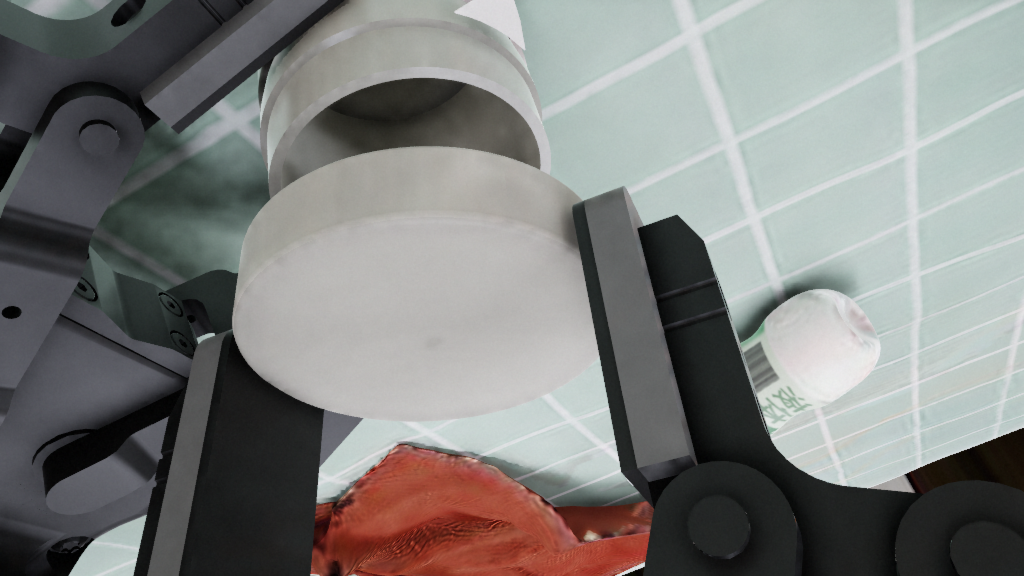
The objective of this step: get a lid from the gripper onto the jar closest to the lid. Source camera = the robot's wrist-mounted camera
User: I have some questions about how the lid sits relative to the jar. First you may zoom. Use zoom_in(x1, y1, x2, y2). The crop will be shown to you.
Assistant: zoom_in(140, 0, 660, 520)
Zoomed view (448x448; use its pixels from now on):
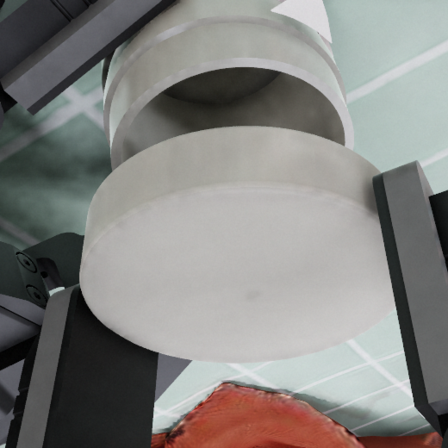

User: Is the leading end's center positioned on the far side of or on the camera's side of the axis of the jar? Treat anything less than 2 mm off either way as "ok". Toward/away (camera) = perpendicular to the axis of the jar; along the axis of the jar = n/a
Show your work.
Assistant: Leading end at [249, 237], jar at [237, 160]
Gap along the axis ≈ 18.5 mm
Pushed straight on, it lands at [234, 163]
Its miss has a component of 2.2 px away from the camera
Scale that way ≈ 3.79 px/mm
Offset = 2.2 / 3.79 = 0.6 mm
Final answer: ok

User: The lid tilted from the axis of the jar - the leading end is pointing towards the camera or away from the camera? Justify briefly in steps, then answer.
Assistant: Leading end at [249, 237]
10 mm back along its center line: [250, 286]
If it were straight, that would be at [258, 284]
The difference has a component of 1.0 px away from the camera
At about 3.43 px/mm, that's 1.0 / 3.43 = 0.3 mm
Its tail end leans asin(0.3 / 10) = 2° that way, so its leading end points towards the camera
Final answer: towards

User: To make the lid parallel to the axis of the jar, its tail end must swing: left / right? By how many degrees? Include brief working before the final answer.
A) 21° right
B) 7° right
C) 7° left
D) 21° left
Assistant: Leading end at [249, 237]
10 mm back along its center line: [250, 286]
If it were straight, that would be at [258, 284]
The difference has a component of 7.4 px left
At about 6.12 px/mm, that's 7.4 / 6.12 = 1.2 mm
Its tail end leans asin(1.2 / 10) = 7° that way, so its leading end points right
Final answer: B
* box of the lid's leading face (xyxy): [87, 124, 400, 314]
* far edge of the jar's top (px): [251, 235]
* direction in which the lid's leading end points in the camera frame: [-0.10, -0.81, 0.58]
